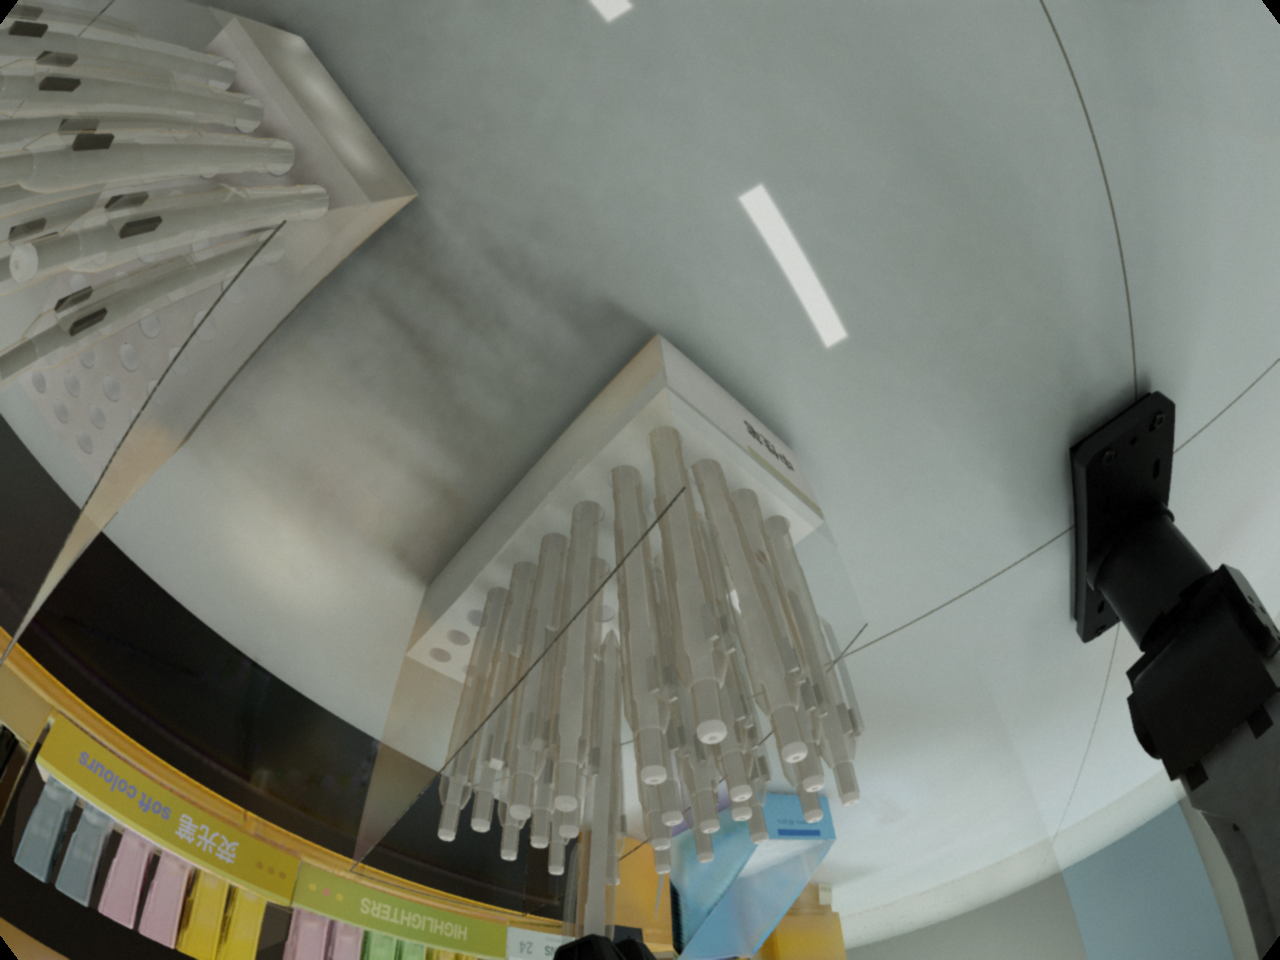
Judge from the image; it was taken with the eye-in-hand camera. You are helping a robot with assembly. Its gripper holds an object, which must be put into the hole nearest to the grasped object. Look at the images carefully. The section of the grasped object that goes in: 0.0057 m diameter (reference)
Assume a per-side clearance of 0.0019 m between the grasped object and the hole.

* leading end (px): [611, 629]
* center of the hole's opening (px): [601, 613]
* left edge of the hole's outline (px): [588, 613]
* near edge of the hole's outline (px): [601, 605]
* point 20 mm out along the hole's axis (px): [600, 656]
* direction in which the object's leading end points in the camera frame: [0.01, -0.47, 0.88]
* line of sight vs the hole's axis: 50°
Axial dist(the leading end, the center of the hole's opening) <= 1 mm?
no
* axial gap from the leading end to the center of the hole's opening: 11.0 mm
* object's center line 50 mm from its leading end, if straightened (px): [610, 754]
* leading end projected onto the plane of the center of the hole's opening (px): [612, 606]
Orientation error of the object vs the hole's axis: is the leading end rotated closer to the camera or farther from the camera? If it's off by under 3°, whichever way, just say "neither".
farther
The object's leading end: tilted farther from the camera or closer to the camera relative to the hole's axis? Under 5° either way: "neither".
farther
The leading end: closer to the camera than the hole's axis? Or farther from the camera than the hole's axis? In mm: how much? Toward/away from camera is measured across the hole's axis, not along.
closer, 4.4 mm
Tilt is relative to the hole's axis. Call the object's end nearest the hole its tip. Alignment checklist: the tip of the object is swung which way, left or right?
right
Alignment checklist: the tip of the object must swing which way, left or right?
left
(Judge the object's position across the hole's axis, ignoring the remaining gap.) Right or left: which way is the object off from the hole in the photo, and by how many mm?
Right, 4.0 mm
